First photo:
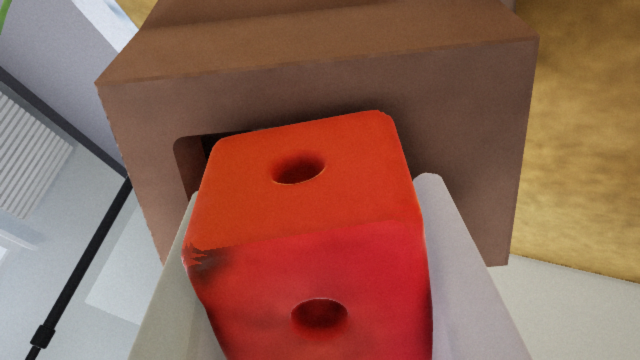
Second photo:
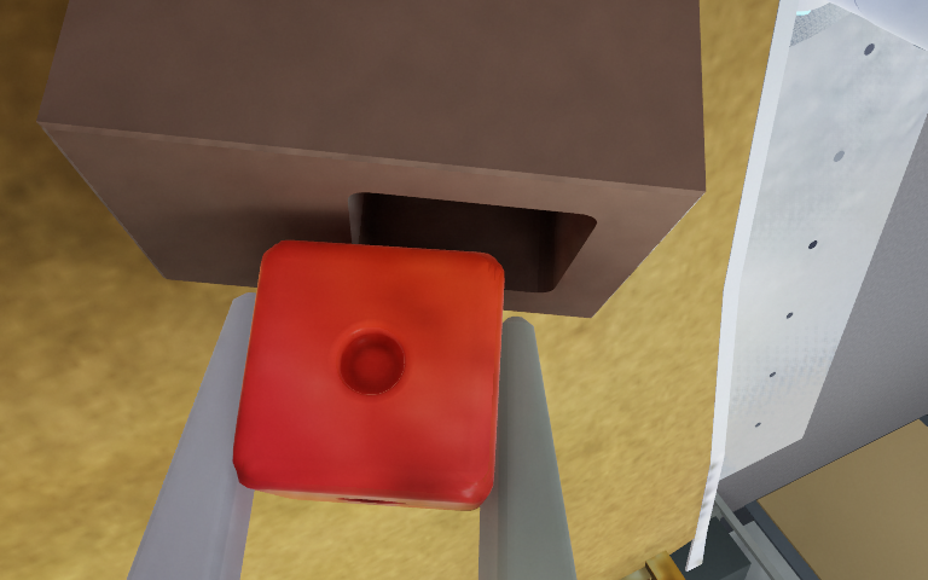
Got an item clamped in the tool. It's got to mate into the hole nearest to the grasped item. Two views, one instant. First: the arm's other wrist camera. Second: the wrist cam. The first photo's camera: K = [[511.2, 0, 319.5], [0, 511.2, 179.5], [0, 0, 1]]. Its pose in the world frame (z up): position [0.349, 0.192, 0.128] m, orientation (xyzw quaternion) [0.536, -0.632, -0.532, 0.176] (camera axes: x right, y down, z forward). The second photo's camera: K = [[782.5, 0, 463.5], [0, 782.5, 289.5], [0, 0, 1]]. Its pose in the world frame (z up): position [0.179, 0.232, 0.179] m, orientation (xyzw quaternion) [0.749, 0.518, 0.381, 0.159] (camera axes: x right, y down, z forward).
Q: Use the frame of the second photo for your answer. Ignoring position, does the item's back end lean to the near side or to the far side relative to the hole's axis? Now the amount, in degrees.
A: 1° to the far side

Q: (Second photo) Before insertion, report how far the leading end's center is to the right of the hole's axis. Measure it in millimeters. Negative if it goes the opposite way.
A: -10.5

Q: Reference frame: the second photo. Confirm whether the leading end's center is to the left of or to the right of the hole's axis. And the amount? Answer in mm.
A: 10.5 mm left

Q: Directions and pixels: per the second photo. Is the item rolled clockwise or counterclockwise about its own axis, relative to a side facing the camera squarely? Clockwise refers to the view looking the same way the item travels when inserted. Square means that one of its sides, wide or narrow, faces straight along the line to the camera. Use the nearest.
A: Counterclockwise

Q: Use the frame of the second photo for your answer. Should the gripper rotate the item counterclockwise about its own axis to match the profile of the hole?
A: No

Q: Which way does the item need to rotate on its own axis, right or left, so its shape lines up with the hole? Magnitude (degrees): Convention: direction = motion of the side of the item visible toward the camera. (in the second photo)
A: 5° right

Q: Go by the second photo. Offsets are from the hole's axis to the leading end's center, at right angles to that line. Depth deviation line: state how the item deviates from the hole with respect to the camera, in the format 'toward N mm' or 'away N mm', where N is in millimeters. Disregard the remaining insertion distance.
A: away 3.9 mm

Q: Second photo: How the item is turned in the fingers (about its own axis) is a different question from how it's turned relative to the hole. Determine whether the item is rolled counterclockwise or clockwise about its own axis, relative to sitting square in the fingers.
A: Counterclockwise
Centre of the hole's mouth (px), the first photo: [269, 199]
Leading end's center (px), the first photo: [316, 191]
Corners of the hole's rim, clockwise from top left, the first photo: [169, 137], [343, 120], [355, 252], [208, 266]
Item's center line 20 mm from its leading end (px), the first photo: [317, 258]
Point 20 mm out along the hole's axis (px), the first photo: [263, 264]
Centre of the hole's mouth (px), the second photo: [463, 249]
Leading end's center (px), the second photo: [393, 278]
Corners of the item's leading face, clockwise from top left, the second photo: [264, 232], [504, 248], [493, 314], [307, 302]
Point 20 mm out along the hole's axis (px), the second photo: [454, 376]
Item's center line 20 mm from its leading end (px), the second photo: [380, 405]
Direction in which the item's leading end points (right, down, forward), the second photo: [0.07, -0.95, 0.31]
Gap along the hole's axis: 4.4 mm
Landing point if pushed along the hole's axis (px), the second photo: [395, 252]
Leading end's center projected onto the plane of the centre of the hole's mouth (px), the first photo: [315, 179]

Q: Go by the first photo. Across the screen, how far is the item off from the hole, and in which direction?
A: 9.6 mm to the right

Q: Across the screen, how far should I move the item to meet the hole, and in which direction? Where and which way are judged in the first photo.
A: 9.6 mm to the left
